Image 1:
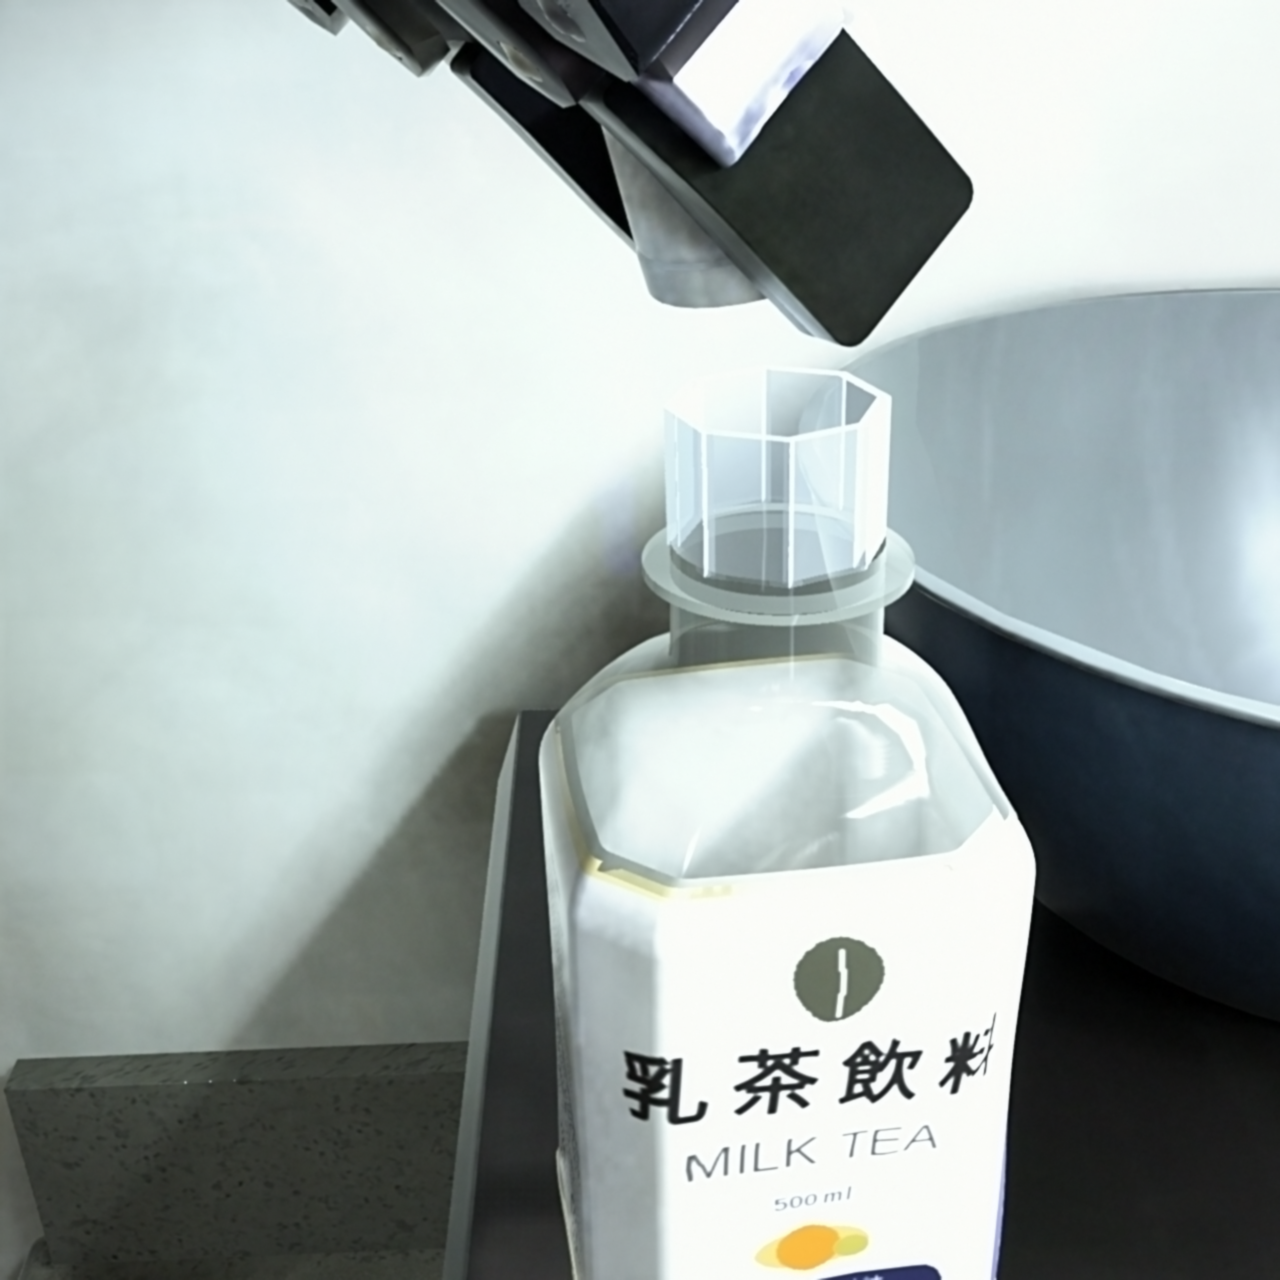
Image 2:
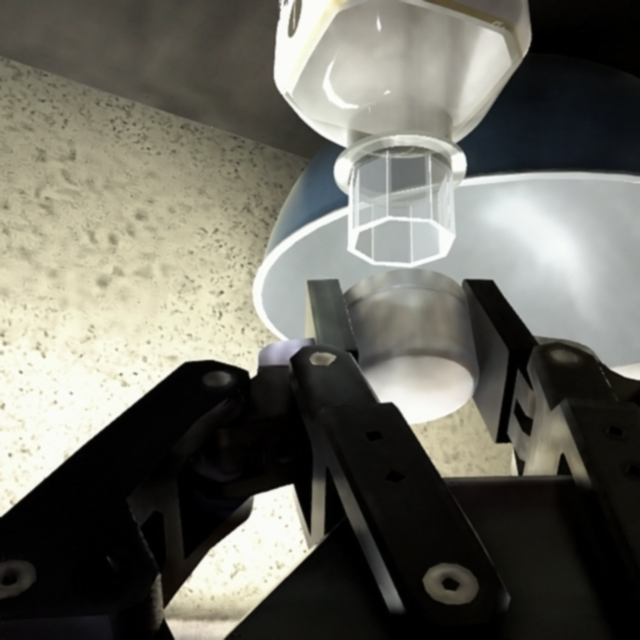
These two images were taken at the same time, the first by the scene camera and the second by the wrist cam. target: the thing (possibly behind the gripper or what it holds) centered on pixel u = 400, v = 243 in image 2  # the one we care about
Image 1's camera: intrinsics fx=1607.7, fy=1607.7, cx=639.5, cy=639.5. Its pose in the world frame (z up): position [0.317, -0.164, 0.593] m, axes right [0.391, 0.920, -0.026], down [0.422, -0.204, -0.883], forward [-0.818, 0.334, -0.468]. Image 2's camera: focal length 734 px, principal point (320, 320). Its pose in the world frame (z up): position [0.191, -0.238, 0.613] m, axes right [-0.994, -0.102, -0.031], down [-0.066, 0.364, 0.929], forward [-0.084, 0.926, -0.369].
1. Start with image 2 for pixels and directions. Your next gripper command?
Tilt the grasped cap's back end 6 degrees to the left and 16 degrees away from the viewer, pivoting on its leading end. Then push it straight on.
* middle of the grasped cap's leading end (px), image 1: (782, 245)
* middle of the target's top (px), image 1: (777, 400)
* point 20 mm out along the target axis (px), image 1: (780, 228)
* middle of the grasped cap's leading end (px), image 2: (399, 313)
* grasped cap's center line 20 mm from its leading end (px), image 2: (410, 384)
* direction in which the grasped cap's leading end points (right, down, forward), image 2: [-0.05, -0.78, 0.62]
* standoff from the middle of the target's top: 18.2 mm
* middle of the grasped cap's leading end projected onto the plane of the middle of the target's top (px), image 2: (398, 243)
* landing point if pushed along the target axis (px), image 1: (780, 401)
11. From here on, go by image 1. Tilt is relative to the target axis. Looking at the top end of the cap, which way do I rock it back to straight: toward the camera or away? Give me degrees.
Away from the camera, 6°
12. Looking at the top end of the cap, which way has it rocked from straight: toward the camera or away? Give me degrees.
Toward the camera, 6°
